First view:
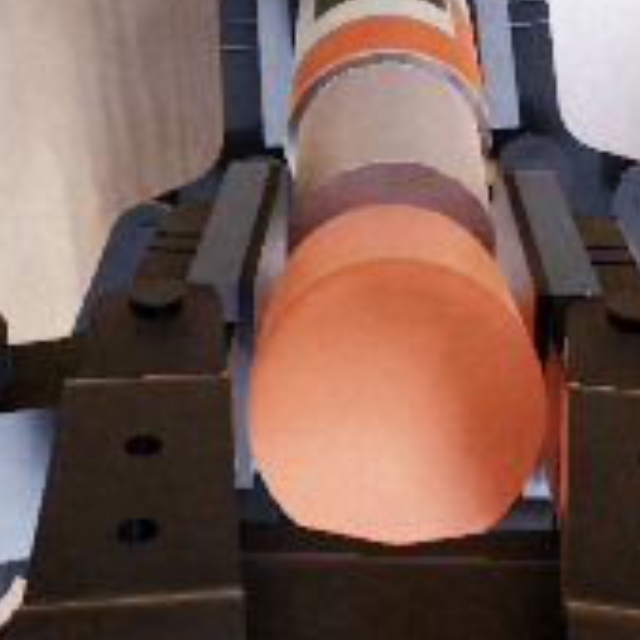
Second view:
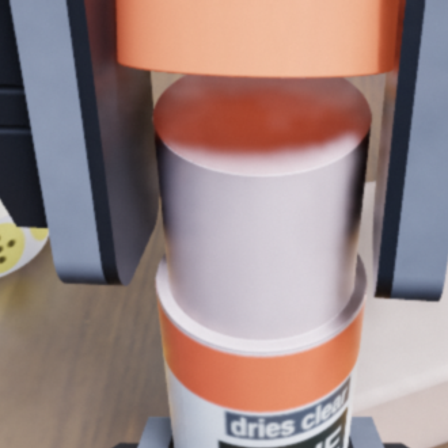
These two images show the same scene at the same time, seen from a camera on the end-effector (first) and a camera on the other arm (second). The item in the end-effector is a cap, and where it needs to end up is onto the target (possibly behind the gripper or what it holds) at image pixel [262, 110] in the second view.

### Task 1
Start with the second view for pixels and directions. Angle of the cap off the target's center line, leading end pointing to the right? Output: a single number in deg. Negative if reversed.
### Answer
-1.5
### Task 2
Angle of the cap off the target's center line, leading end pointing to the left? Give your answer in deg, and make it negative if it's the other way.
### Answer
1.5
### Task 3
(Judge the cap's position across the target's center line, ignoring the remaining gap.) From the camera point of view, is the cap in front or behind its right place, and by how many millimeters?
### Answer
In front, 4.4 mm
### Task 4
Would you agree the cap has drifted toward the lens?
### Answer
Yes
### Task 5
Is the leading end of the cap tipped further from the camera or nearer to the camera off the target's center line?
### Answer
nearer
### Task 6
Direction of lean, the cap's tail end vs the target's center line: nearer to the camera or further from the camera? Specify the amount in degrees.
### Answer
further, 23.9°
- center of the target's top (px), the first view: (392, 250)
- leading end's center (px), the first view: (390, 326)
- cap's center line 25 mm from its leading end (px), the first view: (395, 399)
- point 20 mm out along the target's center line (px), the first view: (396, 368)
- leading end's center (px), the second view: (255, 64)
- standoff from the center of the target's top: 7.9 mm
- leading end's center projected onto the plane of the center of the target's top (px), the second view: (255, 133)
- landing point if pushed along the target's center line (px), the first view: (388, 282)
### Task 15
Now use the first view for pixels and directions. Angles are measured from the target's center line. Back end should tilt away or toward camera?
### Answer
away
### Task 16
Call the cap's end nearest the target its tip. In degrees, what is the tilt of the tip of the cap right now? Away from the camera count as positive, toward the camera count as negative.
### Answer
+24.0°
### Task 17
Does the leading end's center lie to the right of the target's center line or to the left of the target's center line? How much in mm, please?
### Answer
left, 0.5 mm
